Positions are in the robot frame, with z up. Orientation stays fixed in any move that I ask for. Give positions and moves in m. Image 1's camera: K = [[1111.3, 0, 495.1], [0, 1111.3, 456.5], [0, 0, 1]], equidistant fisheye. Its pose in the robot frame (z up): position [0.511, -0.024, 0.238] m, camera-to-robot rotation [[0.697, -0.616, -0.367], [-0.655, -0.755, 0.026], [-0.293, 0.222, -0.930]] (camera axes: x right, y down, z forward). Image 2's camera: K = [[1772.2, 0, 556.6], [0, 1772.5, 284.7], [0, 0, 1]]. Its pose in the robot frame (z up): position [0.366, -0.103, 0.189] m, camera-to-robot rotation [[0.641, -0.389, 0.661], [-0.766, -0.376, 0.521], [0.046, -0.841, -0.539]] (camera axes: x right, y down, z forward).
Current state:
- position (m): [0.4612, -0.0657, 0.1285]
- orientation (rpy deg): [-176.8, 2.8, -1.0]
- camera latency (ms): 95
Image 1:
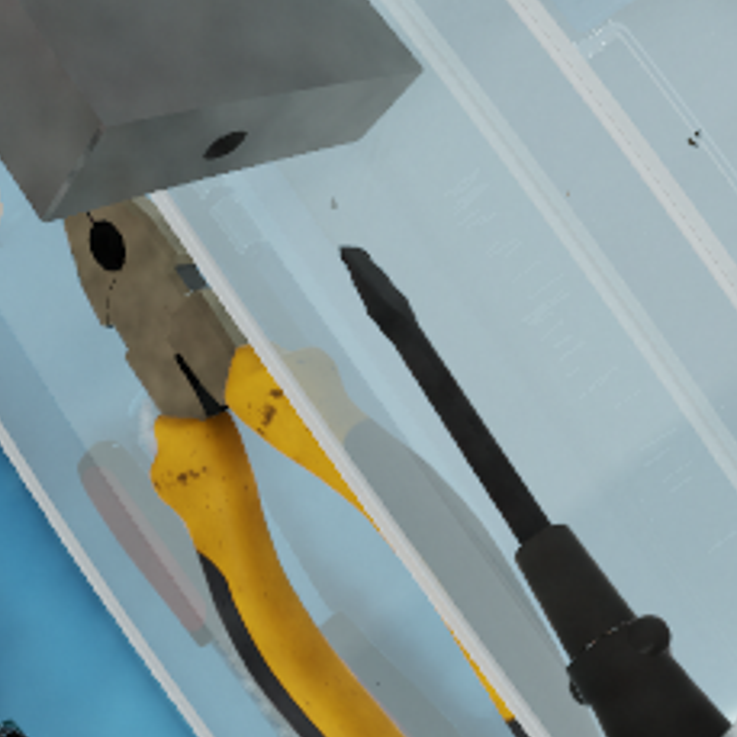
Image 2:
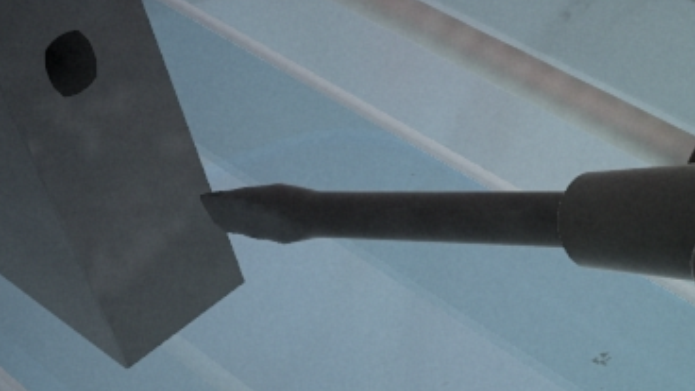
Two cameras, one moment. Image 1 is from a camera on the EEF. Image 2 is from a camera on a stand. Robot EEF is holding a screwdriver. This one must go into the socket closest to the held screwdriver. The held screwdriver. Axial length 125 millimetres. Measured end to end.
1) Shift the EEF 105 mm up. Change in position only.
[0.0000, 0.0000, 0.1050]
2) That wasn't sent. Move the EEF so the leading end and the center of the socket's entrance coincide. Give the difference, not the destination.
[-0.0003, 0.0198, 0.0091]
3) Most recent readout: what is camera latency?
95 ms
